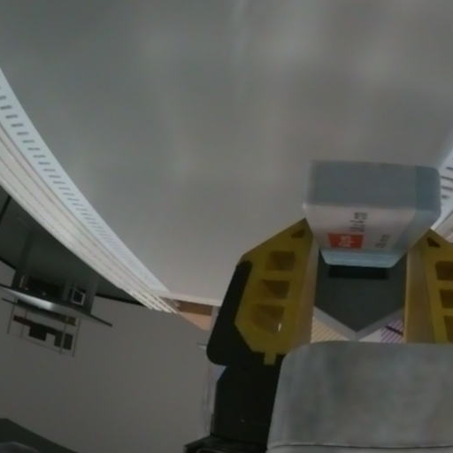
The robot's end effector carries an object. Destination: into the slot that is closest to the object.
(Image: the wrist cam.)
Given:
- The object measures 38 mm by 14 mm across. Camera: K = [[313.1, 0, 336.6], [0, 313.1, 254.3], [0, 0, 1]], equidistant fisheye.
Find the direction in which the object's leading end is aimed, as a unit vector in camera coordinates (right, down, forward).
[0.03, 0.18, 0.98]
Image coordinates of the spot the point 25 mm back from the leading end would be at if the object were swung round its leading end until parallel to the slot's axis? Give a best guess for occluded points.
(362, 233)
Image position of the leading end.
(359, 253)
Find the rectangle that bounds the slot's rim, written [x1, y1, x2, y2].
[326, 255, 389, 280]
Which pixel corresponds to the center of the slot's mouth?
(358, 267)
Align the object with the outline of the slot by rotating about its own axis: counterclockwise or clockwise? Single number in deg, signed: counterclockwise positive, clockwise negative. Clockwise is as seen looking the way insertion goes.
1.0
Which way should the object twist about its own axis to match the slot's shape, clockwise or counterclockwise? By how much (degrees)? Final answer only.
1.0 degrees counterclockwise
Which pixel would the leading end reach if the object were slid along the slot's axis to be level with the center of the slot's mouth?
(358, 267)
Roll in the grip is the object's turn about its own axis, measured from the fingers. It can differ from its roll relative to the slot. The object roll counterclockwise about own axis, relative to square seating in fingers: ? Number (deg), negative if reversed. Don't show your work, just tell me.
-0.2
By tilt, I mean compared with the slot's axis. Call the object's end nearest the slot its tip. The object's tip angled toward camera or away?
away
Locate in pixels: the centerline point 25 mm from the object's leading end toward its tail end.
(361, 244)
